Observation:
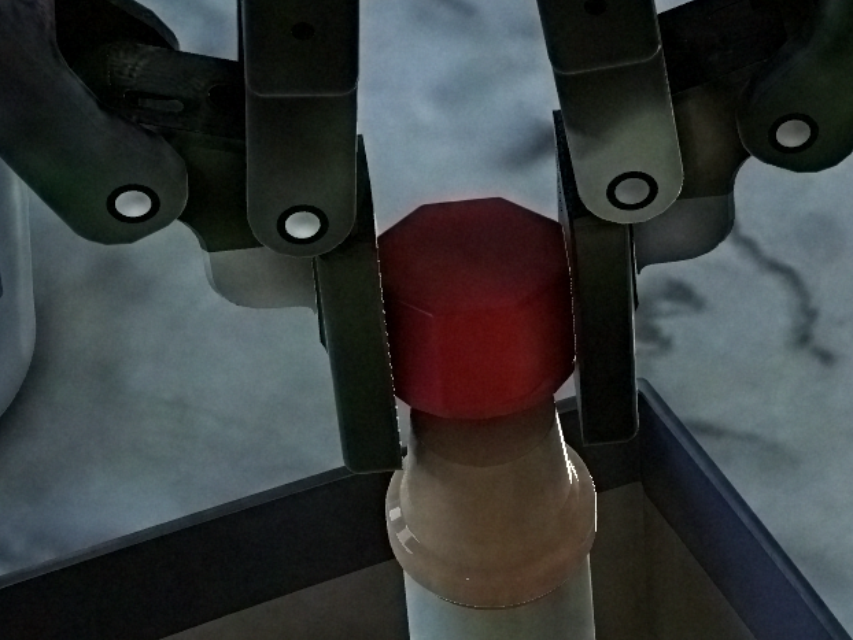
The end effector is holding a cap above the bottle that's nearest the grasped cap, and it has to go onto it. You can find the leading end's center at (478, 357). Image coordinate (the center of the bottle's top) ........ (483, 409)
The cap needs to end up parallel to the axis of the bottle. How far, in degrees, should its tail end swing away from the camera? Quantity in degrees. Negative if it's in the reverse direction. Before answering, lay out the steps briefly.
If it were straight, the cap would be seen about 40° from end-on
It's seen about 53° from end-on
Its tail end leans 53 - 40 = 13° farther from the camera, so its leading end points closer to the camera
=> -13

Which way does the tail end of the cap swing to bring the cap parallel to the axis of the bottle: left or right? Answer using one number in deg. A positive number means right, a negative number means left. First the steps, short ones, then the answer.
Leading end at (478, 357)
10 mm back along its center line: (471, 289)
If it were straight, that would be at (473, 302)
The difference has a component of 1.0 px left
At about 8.55 px/mm, that's 1.0 / 8.55 = 0.1 mm
Its tail end leans asin(0.1 / 10) = 1° that way, so its leading end points right
=> 1

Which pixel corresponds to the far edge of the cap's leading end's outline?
(473, 298)

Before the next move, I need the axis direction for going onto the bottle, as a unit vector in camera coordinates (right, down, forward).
[0.01, 0.59, 0.80]

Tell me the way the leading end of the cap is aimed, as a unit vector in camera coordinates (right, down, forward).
[0.04, 0.76, 0.65]

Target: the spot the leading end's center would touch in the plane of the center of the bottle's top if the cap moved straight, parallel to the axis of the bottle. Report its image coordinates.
(482, 409)
